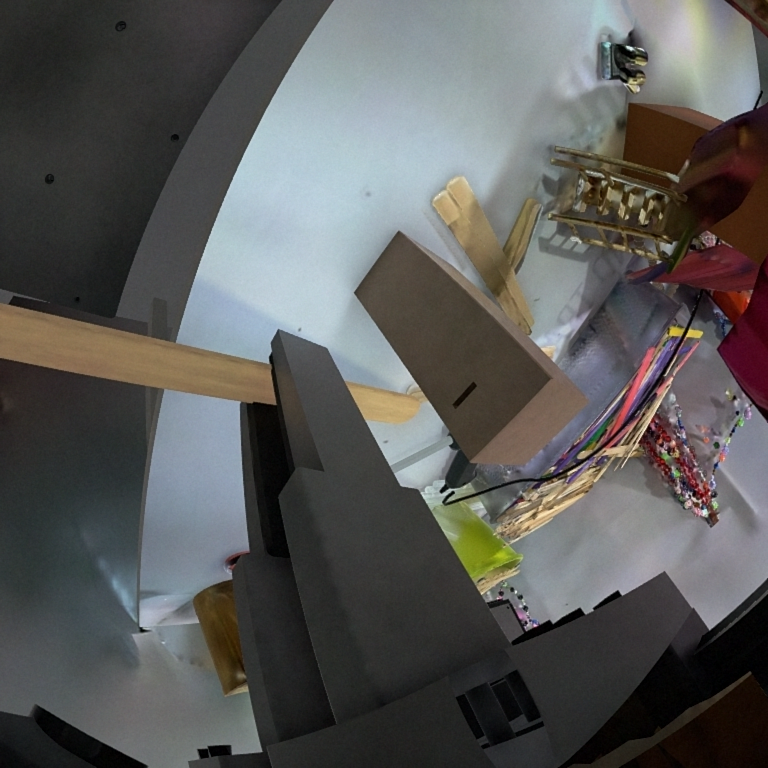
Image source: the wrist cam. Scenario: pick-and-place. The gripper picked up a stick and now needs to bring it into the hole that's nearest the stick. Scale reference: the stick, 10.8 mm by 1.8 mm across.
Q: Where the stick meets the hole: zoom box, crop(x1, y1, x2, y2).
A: crop(290, 300, 510, 520)
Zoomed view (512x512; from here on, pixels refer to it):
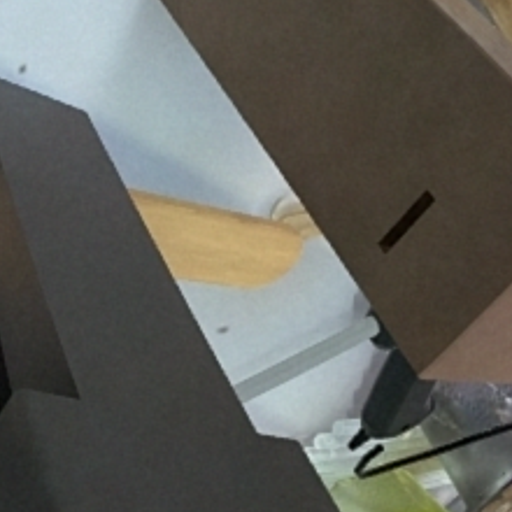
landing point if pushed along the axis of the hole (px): (359, 275)
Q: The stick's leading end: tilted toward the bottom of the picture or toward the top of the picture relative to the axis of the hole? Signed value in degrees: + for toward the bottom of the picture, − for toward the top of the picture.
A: -1
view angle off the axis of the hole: 35°
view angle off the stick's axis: 40°
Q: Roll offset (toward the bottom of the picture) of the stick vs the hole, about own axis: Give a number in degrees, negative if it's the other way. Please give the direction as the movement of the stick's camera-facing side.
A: -2
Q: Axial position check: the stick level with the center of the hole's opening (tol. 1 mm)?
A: no
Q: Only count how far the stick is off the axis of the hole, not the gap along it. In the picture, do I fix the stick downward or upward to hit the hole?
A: Fix it upward in the picture.
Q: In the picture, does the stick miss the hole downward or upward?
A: It misses downward in the picture.
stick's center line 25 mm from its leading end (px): (157, 237)
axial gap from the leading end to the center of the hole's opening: 15.8 mm
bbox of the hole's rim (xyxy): [377, 188, 435, 255]
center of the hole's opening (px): (406, 222)
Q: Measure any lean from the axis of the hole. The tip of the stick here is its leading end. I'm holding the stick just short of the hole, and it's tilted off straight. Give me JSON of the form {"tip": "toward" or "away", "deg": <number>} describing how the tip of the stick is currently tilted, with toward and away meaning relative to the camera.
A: {"tip": "away", "deg": 2}
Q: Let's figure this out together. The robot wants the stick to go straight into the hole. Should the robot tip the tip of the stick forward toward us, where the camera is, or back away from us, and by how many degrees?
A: Forward toward us, 2 degrees.
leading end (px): (292, 261)
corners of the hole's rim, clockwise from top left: (426, 188), (435, 200), (385, 255), (377, 243)
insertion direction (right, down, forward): [0.71, 0.19, 0.68]
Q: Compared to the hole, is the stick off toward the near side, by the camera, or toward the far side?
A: Toward the far side, 5.9 mm.
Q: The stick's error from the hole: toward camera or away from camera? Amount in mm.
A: Away from camera, 5.9 mm.
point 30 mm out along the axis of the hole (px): (269, 180)
